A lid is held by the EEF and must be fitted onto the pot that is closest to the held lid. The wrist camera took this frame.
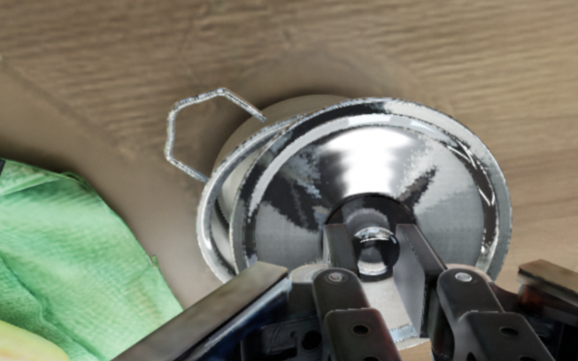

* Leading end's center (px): (368, 237)
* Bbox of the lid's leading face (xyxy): [229, 97, 510, 350]
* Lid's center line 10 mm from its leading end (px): (373, 249)
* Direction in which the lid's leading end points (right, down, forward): [0.01, -0.36, 0.93]
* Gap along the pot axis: 21.2 mm
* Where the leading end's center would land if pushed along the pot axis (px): (354, 201)
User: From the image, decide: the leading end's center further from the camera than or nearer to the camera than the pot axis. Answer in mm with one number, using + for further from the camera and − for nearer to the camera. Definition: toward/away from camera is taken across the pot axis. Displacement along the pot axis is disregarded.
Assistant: -6.5
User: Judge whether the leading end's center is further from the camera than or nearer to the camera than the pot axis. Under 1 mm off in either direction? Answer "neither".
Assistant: Nearer
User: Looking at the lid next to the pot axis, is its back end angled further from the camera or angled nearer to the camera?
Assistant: Nearer
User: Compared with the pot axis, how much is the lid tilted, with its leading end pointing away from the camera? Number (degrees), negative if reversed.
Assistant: 17
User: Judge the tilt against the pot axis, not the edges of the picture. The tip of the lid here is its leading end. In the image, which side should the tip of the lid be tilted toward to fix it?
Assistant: Left
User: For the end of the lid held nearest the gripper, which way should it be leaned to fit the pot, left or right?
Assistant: right
